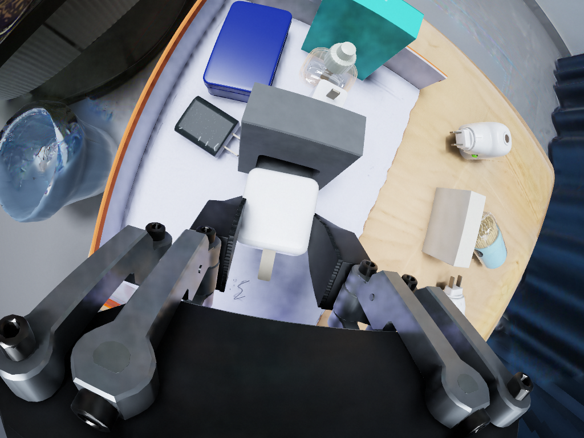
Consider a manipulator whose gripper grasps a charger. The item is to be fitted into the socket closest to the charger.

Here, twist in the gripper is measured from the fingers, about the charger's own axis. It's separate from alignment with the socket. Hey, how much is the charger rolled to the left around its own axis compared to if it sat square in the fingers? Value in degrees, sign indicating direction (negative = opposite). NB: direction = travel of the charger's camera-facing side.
6
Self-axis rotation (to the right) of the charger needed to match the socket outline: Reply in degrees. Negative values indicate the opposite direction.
8
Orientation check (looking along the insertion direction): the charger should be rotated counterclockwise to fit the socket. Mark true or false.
False
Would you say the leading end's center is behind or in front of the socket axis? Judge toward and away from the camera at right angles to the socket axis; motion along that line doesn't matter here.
in front
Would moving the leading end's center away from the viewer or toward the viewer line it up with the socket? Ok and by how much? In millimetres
away, 18.7 mm
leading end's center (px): (284, 178)
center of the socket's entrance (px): (286, 169)
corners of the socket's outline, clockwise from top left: (258, 153), (321, 170), (309, 183), (254, 168)
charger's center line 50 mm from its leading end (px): (264, 274)
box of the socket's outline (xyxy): [254, 153, 321, 183]
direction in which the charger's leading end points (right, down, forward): [0.19, -0.97, 0.18]
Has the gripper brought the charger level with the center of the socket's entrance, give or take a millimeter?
no
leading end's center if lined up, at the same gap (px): (282, 188)
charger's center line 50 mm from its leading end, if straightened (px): (263, 274)
